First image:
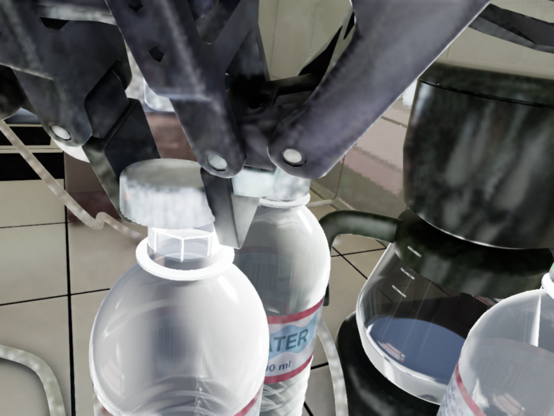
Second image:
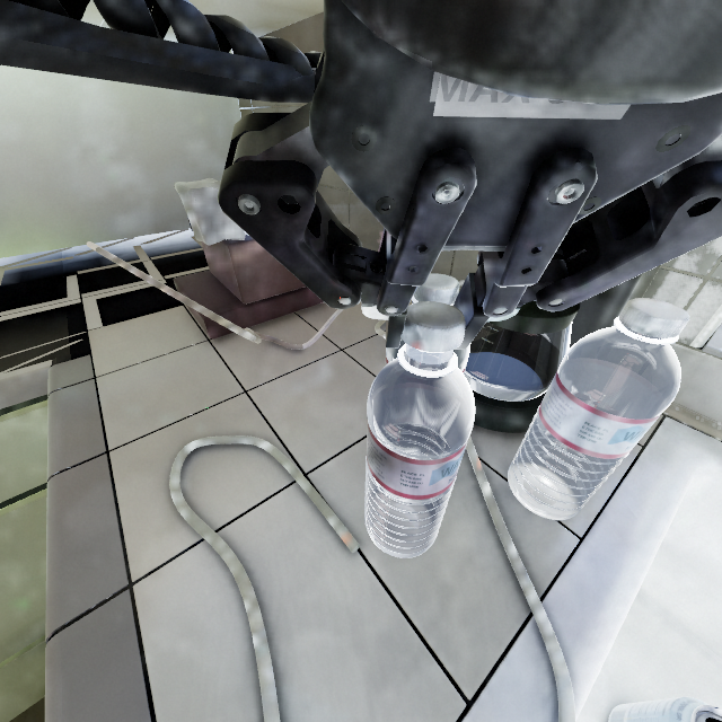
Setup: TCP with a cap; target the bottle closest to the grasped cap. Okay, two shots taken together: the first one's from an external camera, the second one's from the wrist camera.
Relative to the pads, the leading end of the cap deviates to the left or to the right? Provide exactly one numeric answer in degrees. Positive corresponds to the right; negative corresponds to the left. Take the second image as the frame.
0
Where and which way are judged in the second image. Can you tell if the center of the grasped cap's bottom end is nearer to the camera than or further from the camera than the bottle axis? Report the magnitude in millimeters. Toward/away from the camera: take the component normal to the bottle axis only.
7.1 mm nearer
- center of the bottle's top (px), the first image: (187, 221)
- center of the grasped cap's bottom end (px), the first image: (172, 208)
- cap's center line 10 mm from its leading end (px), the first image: (173, 176)
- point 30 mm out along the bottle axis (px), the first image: (191, 129)
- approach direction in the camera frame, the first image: [-0.12, 0.91, 0.40]
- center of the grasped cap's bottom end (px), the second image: (430, 335)
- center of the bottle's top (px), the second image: (430, 339)
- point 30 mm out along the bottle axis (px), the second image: (439, 284)
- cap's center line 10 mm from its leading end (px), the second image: (433, 316)
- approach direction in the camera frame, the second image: [0.00, 0.79, 0.61]
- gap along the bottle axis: 7.1 mm
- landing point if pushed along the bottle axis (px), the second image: (428, 347)
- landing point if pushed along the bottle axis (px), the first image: (172, 228)
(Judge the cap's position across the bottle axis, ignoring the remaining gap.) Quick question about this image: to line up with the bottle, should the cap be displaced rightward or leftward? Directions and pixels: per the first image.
It should be displaced rightward.
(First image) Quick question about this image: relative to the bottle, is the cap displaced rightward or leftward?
It's displaced leftward.
